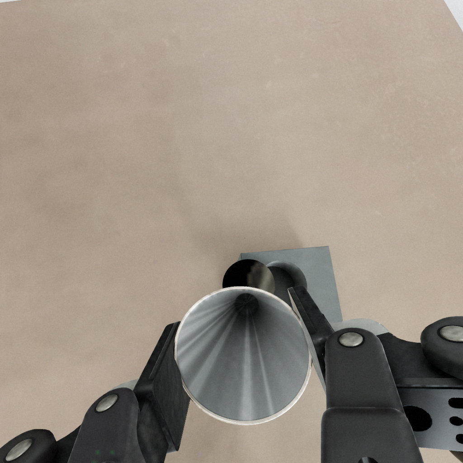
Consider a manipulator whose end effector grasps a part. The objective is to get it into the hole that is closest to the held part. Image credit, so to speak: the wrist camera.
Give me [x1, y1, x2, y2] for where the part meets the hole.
[110, 140, 360, 390]
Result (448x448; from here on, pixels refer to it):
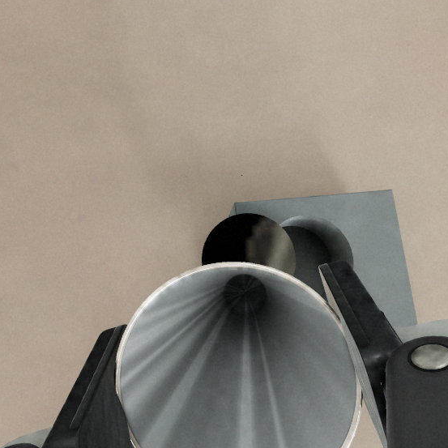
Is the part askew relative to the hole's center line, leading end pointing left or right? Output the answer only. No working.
Right
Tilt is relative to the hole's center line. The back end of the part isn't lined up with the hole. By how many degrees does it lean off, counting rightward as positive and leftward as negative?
-7°
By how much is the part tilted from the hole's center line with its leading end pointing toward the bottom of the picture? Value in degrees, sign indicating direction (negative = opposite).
-15
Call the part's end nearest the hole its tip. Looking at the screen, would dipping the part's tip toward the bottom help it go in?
Yes
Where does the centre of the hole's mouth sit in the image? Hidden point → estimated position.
(308, 260)
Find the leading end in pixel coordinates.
(248, 259)
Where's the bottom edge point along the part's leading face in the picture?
(249, 306)
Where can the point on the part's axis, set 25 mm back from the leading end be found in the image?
(247, 273)
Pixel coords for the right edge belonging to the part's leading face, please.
(295, 261)
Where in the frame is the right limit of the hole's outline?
(353, 260)
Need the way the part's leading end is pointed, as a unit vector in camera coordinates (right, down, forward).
[0.08, -0.01, 1.00]
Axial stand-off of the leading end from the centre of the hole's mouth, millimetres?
Unclear when looking along the axis: probably 9 to 33 mm. A side view would help.
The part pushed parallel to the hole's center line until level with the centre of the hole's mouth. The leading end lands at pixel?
(245, 261)
